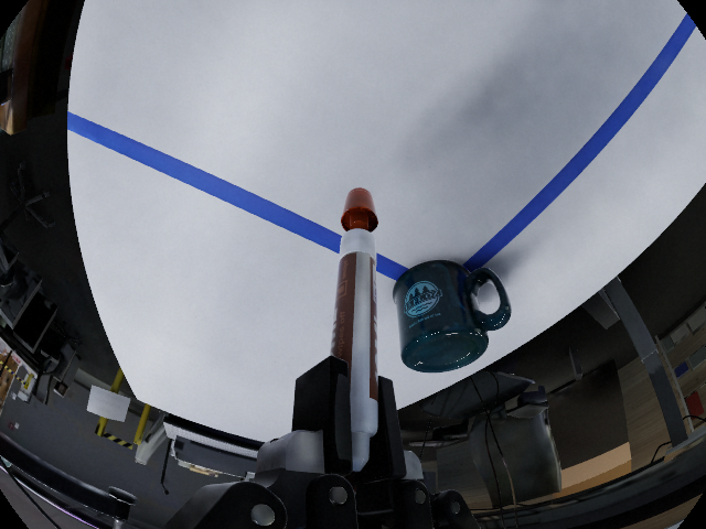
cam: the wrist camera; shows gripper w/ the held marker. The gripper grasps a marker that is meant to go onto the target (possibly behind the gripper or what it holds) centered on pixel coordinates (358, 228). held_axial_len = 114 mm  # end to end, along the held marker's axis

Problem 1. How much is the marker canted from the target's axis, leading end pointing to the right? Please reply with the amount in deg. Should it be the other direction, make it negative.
1
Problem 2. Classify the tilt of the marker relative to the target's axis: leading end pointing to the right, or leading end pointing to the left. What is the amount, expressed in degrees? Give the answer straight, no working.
Right, 1°
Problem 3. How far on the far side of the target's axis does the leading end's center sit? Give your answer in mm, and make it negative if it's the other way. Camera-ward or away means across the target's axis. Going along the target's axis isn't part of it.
8.2
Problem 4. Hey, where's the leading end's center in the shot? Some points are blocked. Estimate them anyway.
[358, 242]
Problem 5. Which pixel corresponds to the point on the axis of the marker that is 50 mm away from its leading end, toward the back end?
[354, 326]
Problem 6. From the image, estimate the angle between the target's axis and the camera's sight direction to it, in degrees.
37°
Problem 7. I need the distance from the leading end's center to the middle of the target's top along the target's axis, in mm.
0.7 mm
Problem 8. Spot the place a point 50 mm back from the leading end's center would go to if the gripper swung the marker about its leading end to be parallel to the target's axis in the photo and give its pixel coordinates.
[356, 325]
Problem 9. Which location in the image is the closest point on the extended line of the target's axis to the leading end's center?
[358, 229]
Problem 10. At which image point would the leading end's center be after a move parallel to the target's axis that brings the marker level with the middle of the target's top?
[358, 241]
